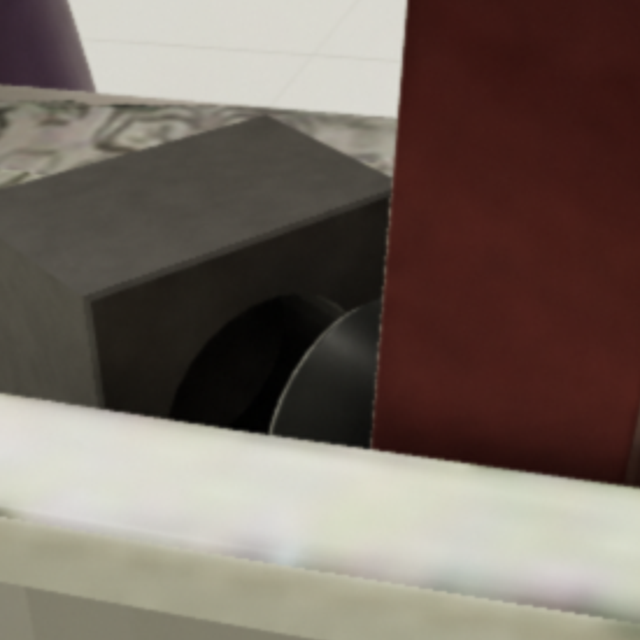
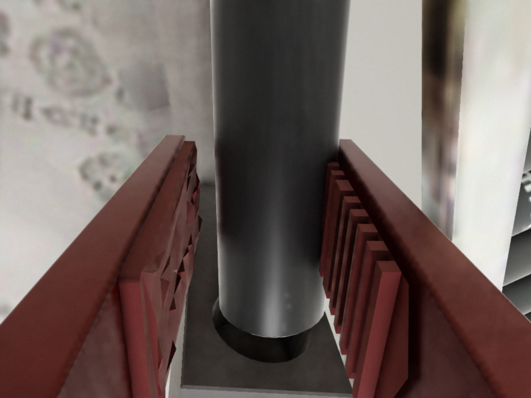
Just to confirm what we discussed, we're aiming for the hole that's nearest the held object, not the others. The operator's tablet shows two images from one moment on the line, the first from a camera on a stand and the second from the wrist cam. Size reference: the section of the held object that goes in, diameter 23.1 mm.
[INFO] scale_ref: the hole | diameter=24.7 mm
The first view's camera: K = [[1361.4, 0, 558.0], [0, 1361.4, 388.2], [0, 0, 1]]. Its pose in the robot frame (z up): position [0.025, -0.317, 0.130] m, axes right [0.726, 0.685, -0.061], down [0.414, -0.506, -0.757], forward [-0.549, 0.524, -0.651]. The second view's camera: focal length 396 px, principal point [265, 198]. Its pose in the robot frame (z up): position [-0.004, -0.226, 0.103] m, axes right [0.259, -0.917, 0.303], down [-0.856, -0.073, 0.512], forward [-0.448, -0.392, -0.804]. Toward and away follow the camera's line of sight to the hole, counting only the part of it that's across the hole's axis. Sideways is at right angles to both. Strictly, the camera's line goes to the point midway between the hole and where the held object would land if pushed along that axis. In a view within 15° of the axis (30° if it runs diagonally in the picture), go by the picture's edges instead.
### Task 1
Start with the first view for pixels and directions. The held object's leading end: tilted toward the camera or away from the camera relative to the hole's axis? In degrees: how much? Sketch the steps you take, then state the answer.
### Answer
Leading end at [335, 398]
10 mm back along its center line: [418, 444]
If it were straight, that would be at [403, 443]
The difference has a component of 16.6 px away from the camera
At about 6.46 px/mm, that's 16.6 / 6.46 = 2.6 mm
Its tail end leans asin(2.6 / 10) = 15° that way, so its leading end points toward the camera
=> Toward, 15°
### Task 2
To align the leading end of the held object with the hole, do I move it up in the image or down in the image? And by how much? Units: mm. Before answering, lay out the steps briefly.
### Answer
Leading end at [335, 398], hole at [271, 405]
Gap along the axis ≈ 9.4 mm
Pushed straight in, it lands at [275, 359]
Its miss has a component of 41.0 px up in the image
Scale that way ≈ 9.87 px/mm
Offset = 41.0 / 9.87 = 4.2 mm
=> Down, 4.2 mm
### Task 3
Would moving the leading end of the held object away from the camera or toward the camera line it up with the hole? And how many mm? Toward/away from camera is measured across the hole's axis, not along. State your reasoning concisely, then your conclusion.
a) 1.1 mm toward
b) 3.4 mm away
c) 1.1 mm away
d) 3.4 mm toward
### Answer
The first view: leading end at [335, 398], hole at [271, 405]
The second view: leading end at [272, 306], hole at [262, 319]
Let g be the gap along the axis, d the offset away from the first view's camera, and s the offset downward in the first view
s ≈ -4.2 mm
In the first view it looks 4.5 mm out along the axis: 0.73 g + 0.68 d + 0.01 s = 4.5
In the second view it looks 1.1 mm across the axis (right is positive): -0.89 d + 0.45 s = 1.1
Solving: g = 9.4 mm, d = -3.4 mm
=> b
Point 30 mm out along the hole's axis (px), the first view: [473, 544]
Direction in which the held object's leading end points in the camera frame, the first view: [-0.84, -0.44, 0.31]
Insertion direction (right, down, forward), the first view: [-0.73, -0.41, 0.55]
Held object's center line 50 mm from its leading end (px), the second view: [279, 69]
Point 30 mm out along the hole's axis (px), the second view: [298, 217]
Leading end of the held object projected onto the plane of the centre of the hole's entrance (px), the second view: [261, 336]
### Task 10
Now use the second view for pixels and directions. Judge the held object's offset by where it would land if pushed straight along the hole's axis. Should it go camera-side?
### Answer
No.
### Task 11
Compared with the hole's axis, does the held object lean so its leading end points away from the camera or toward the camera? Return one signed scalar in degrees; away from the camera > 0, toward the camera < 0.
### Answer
-3
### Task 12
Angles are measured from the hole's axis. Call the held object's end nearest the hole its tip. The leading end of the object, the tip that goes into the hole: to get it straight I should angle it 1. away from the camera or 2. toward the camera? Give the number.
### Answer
1
